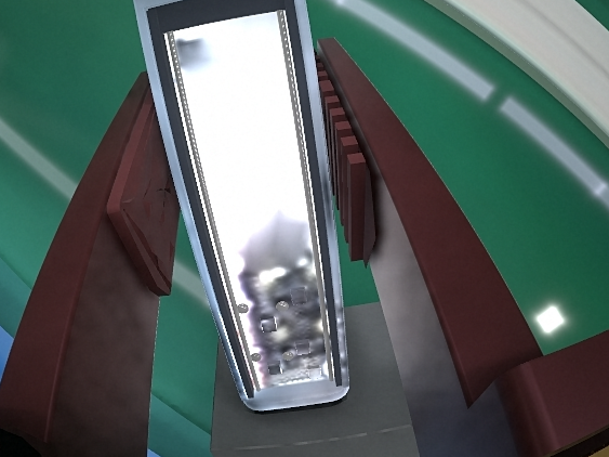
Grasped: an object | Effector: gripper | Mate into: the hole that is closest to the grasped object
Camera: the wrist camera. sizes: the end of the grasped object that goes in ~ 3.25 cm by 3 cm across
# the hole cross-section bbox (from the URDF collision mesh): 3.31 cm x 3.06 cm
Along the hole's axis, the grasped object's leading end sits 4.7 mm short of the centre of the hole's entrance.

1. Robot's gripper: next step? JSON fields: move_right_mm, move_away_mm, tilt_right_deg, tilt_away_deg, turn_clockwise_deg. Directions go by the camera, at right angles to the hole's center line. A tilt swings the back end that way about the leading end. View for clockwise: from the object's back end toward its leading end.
{"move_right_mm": -0.5, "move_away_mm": 3.3, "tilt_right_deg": 2, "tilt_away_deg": -6, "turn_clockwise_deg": 0}
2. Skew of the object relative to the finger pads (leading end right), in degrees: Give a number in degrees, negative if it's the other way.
0
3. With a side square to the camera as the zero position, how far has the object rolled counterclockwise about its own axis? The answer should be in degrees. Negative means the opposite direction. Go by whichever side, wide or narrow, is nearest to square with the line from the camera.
-4
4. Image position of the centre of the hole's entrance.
(292, 366)
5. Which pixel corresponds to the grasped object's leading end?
(293, 365)
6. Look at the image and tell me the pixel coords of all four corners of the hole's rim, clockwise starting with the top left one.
(244, 333), (333, 323), (349, 403), (243, 416)
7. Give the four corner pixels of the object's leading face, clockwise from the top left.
(245, 336), (335, 323), (352, 399), (242, 414)
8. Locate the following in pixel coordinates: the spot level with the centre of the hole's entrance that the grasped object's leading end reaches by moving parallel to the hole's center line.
(295, 374)
